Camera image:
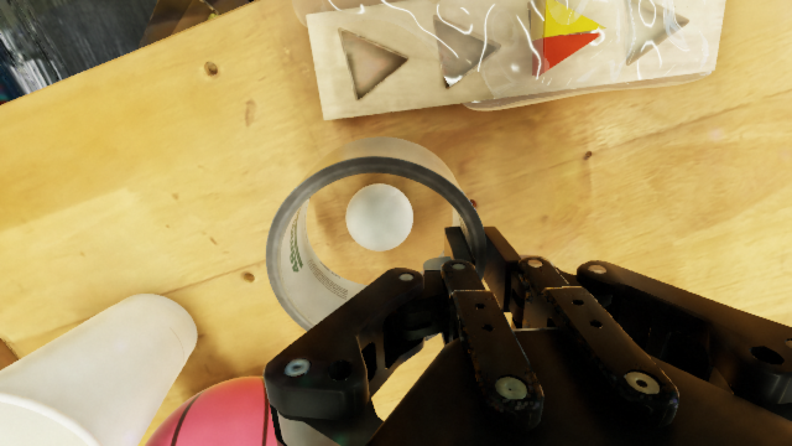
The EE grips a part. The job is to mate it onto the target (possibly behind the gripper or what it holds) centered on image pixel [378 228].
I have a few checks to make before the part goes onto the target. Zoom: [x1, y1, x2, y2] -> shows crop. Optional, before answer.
[240, 60, 530, 350]
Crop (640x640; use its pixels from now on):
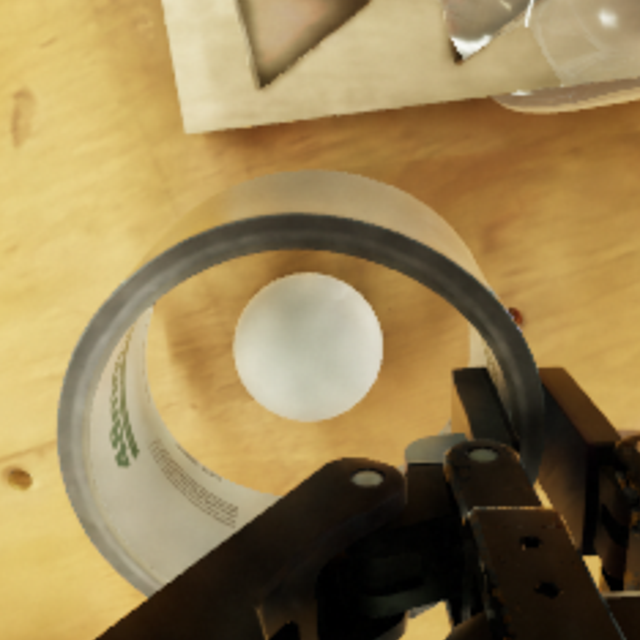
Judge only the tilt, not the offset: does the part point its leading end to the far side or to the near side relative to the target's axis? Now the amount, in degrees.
2 degrees to the near side
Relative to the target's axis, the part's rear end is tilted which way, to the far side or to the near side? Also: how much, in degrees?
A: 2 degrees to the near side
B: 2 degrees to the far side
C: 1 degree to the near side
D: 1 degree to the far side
B
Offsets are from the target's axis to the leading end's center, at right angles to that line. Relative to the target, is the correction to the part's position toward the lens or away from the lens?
Away from the lens
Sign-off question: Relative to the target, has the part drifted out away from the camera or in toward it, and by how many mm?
In toward the camera, 5.2 mm
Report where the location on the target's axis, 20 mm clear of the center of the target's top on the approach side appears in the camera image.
x=302, y=402
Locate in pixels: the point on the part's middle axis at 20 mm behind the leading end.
x=301, y=388
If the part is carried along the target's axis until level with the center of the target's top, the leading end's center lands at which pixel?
x=305, y=352
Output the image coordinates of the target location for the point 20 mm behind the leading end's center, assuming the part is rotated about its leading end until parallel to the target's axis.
x=301, y=385
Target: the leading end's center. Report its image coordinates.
x=305, y=355
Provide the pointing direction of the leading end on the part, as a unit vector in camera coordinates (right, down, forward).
[0.00, -0.37, 0.93]
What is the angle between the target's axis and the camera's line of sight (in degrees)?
20
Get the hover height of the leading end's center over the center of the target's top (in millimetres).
2.6
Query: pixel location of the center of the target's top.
x=305, y=372
